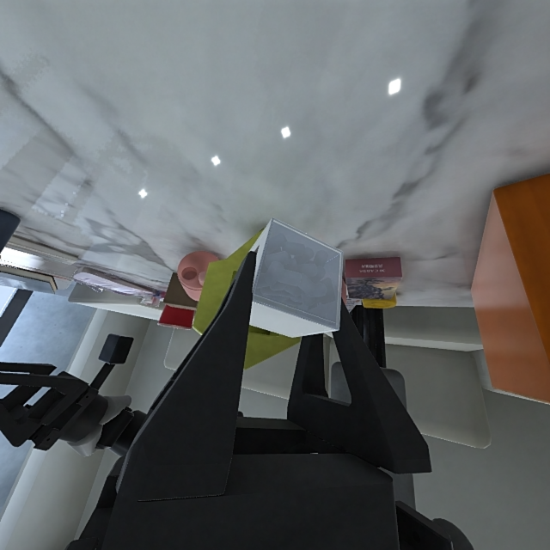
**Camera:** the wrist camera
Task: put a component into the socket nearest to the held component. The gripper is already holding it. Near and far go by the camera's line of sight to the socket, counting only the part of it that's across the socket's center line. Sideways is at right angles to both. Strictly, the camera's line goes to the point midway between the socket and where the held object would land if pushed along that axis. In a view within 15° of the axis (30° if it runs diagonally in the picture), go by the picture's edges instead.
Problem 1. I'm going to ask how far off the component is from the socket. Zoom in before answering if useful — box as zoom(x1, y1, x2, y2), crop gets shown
zoom(170, 230, 330, 390)
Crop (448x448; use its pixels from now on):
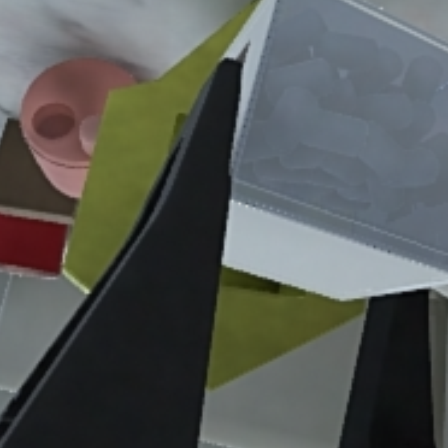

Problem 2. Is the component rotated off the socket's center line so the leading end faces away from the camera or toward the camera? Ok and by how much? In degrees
5.1° toward

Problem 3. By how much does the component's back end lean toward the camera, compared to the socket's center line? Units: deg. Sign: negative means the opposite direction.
-5.1

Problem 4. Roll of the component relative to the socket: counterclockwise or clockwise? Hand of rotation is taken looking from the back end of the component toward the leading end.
Clockwise

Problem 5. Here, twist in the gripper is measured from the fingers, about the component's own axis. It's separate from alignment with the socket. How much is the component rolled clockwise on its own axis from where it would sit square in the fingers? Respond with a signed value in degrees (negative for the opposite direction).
4.2
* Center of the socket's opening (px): (240, 204)
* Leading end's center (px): (276, 182)
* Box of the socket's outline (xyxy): [142, 112, 322, 298]
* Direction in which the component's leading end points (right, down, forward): [-0.41, 0.34, 0.85]
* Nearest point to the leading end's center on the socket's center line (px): (277, 182)
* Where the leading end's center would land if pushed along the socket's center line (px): (239, 204)
